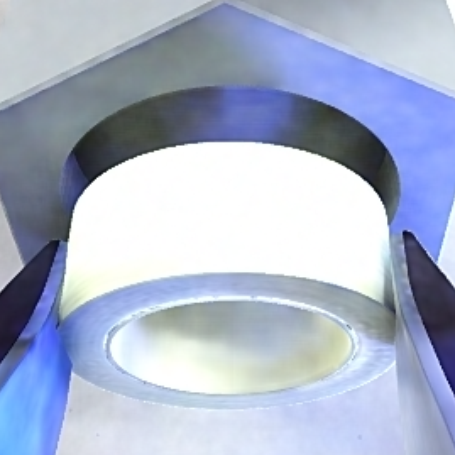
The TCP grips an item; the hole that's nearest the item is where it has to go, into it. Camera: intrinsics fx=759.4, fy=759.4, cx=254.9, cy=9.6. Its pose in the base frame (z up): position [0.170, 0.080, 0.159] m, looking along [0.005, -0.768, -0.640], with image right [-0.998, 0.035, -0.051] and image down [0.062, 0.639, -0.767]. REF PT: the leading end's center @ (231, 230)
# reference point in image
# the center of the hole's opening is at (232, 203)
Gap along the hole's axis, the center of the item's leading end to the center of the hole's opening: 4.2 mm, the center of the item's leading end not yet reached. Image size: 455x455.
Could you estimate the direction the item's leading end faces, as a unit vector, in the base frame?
[-0.01, -1.00, 0.09]

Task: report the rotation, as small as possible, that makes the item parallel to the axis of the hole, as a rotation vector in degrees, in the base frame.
[5, 0, 1]

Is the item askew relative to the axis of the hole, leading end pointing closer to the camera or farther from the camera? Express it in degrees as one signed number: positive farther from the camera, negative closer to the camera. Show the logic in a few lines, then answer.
If it were straight, the item would be seen about 56° from end-on
It's seen about 61° from end-on
Its rear end leans 61 - 56 = 5° farther from the camera, so its leading end points closer to the camera
Final answer: -5

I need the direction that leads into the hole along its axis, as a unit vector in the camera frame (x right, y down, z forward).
[-0.04, -0.64, 0.77]

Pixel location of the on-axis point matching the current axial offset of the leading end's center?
(232, 227)

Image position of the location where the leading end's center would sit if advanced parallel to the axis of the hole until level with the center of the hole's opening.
(231, 206)
